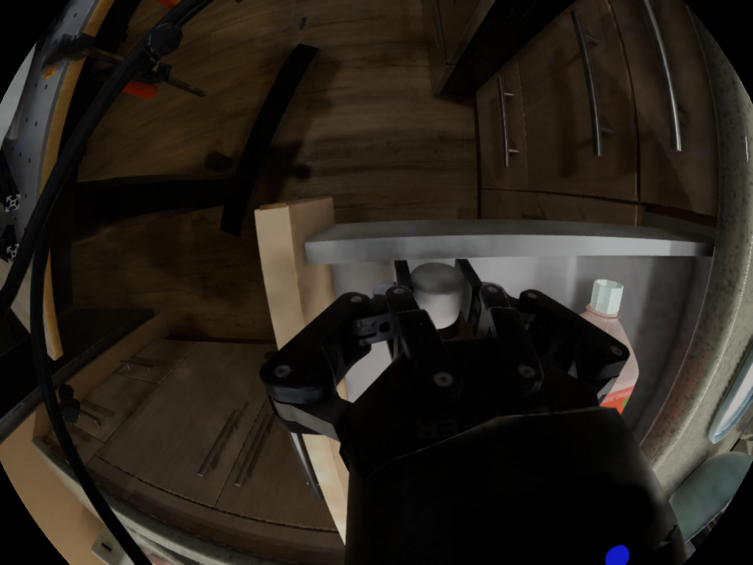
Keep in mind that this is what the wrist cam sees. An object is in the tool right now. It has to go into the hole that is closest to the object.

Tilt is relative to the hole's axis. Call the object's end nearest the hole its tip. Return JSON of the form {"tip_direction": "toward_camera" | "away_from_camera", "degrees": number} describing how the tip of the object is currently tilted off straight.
{"tip_direction": "toward_camera", "degrees": 10}
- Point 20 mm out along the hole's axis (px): (439, 294)

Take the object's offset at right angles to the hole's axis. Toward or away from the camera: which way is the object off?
Away from the camera

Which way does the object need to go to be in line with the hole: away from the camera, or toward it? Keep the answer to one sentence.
It needs to go toward the camera.
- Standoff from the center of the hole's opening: 3.5 mm

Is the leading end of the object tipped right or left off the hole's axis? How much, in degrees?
0°
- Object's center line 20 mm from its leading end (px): (435, 281)
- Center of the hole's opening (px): (436, 318)
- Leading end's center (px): (432, 310)
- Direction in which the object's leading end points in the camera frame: [0.02, 0.82, 0.58]
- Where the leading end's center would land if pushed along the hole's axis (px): (431, 313)

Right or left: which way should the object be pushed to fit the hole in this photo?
It should be pushed to the right.

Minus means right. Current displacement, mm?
2.8 mm
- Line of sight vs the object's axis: 50°
